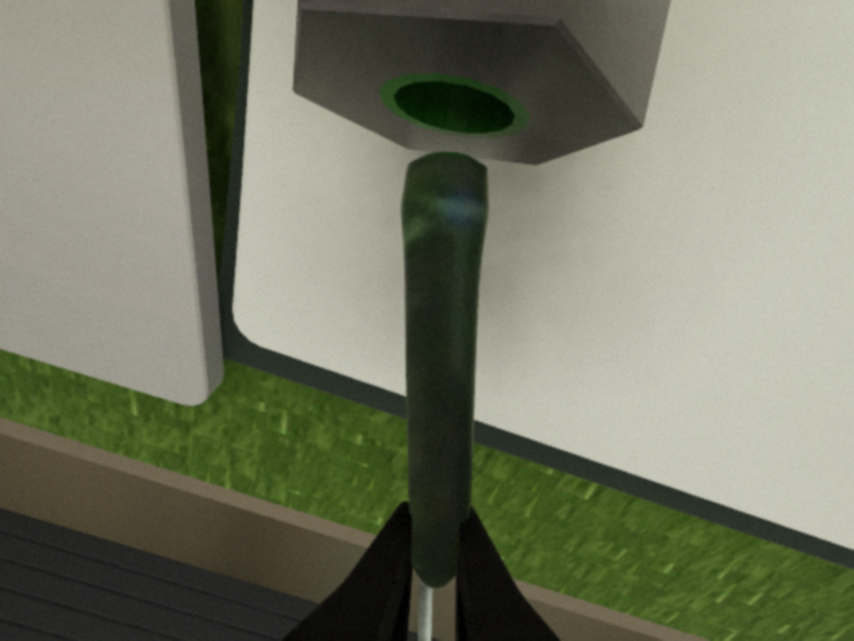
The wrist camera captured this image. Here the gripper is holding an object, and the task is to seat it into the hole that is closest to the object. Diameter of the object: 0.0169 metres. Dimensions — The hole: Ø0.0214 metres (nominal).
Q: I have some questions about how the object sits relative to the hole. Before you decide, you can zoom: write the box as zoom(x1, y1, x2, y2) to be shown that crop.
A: zoom(250, 0, 740, 490)
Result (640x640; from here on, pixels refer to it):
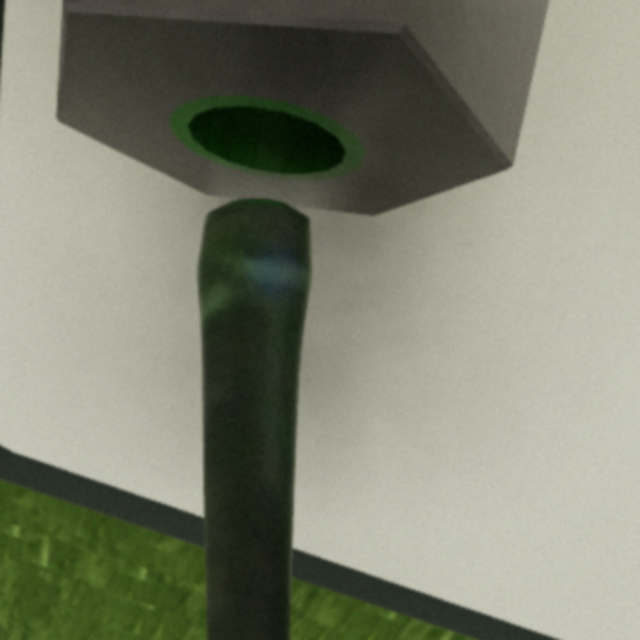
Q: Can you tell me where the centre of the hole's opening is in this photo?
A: (266,144)
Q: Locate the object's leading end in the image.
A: (256,205)
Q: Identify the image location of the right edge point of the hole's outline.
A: (344,159)
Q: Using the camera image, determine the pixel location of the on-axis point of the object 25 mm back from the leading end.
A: (251,376)
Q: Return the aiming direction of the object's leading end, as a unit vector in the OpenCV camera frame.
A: [0.02, -0.99, -0.13]
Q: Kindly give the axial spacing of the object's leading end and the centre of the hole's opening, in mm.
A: 6.7
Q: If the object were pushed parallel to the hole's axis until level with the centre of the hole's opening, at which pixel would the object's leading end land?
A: (264,158)
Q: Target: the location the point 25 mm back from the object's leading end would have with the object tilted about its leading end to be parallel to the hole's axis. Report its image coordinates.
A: (226,373)
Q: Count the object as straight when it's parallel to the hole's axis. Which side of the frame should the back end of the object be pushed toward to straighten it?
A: Left
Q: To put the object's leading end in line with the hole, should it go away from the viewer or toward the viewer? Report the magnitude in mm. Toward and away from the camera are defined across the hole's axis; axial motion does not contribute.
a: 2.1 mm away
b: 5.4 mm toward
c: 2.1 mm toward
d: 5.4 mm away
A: b
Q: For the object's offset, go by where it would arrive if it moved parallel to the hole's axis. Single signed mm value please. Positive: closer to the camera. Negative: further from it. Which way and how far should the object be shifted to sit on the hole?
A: 5.4
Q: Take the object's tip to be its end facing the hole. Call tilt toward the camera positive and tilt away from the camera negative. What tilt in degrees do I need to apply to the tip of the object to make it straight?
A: -2°
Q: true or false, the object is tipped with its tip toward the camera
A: true
